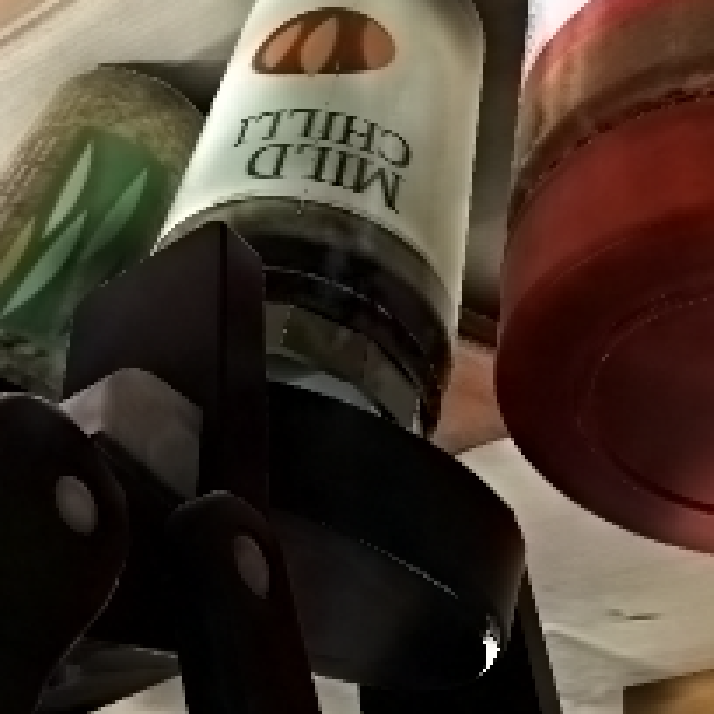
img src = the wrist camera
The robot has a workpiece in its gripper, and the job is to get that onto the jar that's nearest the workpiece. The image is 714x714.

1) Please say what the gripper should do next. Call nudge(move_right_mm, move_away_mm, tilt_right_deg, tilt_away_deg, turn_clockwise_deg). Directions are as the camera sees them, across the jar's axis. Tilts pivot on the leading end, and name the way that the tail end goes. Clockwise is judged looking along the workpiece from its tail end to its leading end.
nudge(-6.2, 22.7, 5, -12, 0)
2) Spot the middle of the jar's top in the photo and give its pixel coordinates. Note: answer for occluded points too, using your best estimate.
[262, 449]
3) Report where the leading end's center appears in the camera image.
[303, 494]
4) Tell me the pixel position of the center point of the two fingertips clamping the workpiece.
[308, 393]
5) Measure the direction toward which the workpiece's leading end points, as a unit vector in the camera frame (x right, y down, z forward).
[0.34, -0.74, 0.57]
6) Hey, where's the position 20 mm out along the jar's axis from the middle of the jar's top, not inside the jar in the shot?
[230, 573]
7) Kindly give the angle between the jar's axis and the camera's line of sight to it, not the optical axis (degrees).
52.8°
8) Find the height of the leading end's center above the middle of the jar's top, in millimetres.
21.8 mm
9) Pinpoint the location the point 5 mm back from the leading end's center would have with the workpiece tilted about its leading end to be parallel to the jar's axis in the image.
[295, 531]
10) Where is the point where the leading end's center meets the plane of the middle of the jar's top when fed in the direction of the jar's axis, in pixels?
[333, 354]
